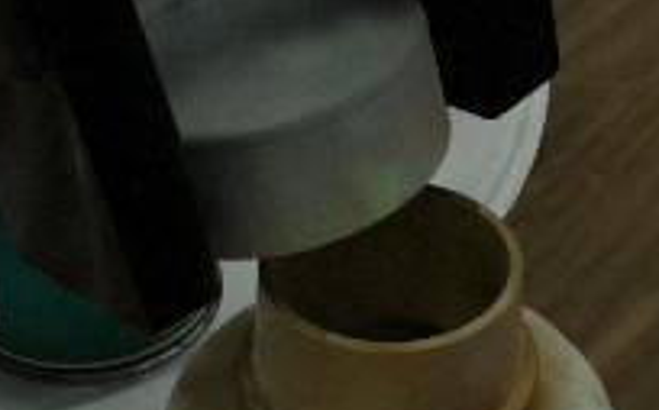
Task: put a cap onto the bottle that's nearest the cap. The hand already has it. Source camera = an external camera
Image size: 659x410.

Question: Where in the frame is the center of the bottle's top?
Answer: [388, 259]

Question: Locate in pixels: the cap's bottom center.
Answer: [285, 164]

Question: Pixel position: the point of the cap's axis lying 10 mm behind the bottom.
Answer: [259, 62]

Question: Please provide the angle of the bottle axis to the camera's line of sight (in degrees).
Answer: 49°

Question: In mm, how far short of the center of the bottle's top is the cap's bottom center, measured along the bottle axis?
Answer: 8 mm

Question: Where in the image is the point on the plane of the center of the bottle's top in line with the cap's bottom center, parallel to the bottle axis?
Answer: [286, 232]

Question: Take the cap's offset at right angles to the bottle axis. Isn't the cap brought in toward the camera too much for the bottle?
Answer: No

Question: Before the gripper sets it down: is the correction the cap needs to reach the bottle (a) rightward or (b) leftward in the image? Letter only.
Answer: a

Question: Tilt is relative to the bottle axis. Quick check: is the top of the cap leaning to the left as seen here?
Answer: Yes.

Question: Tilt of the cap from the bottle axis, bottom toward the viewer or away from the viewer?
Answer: toward
